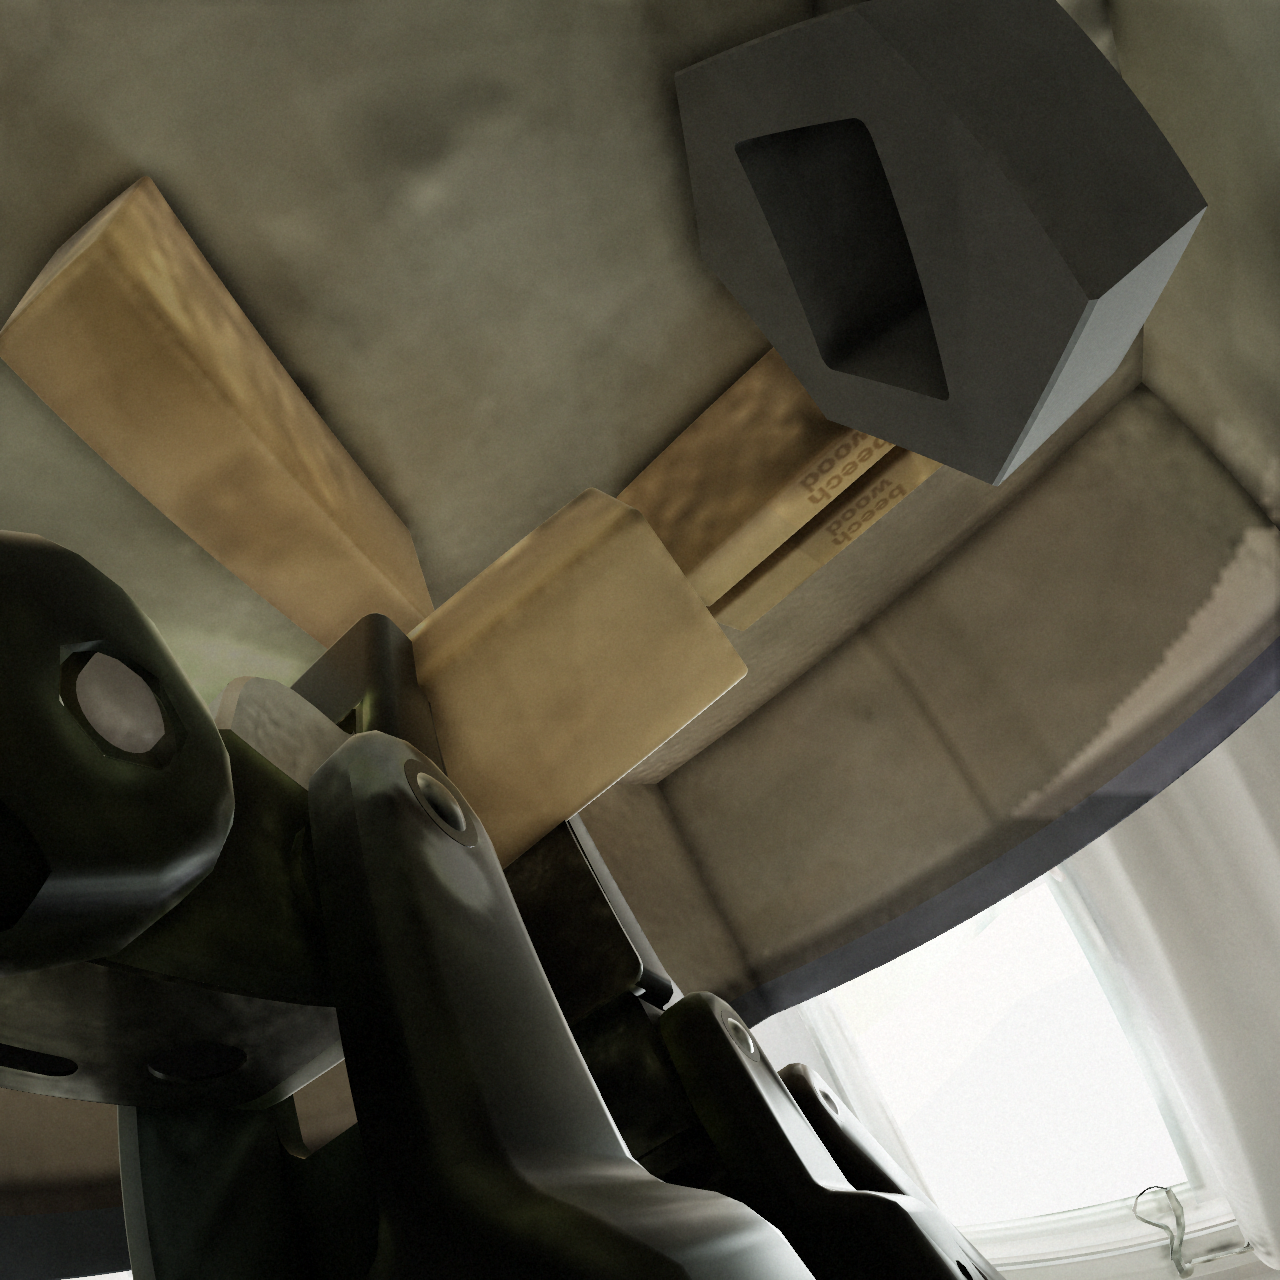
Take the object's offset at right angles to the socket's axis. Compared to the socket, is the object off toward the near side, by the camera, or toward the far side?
Toward the far side, 16.0 mm.
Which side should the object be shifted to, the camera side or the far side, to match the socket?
The camera side, 16.0 mm.
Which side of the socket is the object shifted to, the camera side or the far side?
The far side, 16.0 mm.
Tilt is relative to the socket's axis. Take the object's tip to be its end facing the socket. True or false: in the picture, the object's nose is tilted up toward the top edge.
True
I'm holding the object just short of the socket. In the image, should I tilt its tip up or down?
Down
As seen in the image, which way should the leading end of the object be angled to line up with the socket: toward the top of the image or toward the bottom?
bottom
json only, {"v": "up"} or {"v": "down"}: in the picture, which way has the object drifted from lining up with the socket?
{"v": "down"}
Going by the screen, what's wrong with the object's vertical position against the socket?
It's low
